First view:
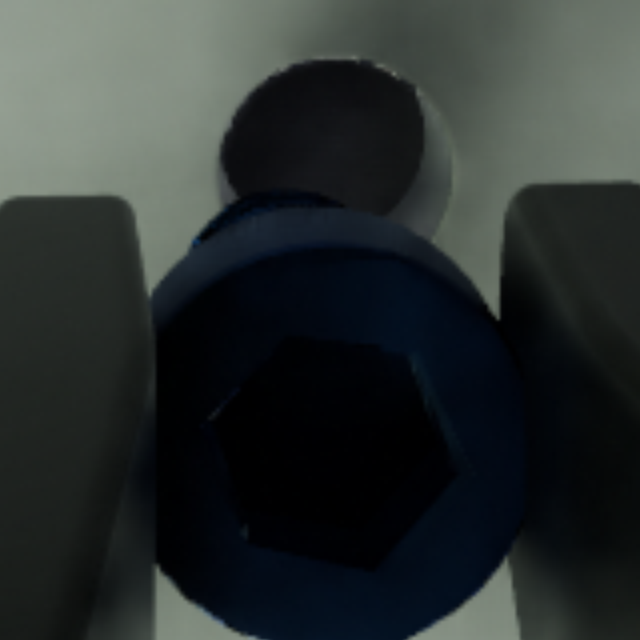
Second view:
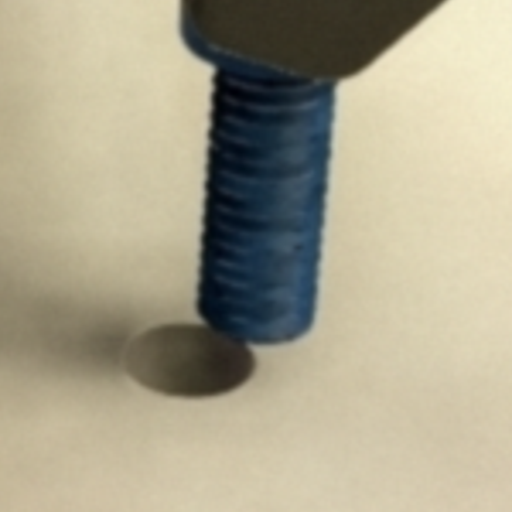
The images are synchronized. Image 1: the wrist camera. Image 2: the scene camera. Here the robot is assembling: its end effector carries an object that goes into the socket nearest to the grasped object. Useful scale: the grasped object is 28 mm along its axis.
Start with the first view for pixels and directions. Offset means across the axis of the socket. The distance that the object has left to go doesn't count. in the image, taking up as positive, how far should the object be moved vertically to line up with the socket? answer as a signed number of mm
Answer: +4.1 mm
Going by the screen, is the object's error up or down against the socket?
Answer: The error is down on the screen.
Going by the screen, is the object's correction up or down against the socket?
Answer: The correction is up on the screen.
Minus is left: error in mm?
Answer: -2.1 mm
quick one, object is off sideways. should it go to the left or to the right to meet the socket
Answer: to the right
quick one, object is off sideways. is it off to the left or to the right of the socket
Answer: to the left
